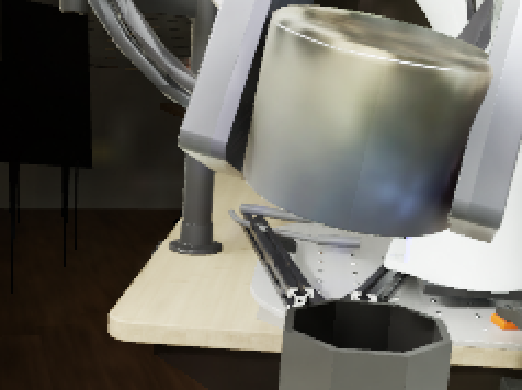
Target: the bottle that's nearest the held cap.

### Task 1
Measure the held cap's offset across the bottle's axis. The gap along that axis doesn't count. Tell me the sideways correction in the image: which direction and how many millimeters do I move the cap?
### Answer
Right, 4 mm

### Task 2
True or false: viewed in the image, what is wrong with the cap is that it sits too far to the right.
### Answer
False

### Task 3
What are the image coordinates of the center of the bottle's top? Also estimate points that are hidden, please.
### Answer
(366, 324)

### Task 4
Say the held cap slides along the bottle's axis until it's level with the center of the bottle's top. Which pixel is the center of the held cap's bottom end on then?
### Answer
(339, 324)

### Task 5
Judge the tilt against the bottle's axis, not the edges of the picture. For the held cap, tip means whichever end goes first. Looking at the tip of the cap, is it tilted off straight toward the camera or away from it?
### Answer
Away

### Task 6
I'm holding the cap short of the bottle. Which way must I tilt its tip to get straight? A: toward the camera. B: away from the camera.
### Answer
A

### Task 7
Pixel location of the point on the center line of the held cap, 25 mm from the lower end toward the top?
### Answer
(385, 31)

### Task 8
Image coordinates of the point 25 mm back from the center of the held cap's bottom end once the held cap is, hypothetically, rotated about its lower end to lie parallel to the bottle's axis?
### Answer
(366, 26)

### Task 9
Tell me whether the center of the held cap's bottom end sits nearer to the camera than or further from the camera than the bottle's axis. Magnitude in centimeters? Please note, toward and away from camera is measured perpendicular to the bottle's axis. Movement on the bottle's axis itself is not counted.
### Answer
nearer, 0.1 cm

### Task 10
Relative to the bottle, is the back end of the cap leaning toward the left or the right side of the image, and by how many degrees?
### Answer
Toward the right side, 7 degrees

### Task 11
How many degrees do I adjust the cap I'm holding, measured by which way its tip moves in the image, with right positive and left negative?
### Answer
7°

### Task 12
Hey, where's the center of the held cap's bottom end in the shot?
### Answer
(351, 192)

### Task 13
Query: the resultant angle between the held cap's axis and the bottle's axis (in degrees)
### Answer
13°
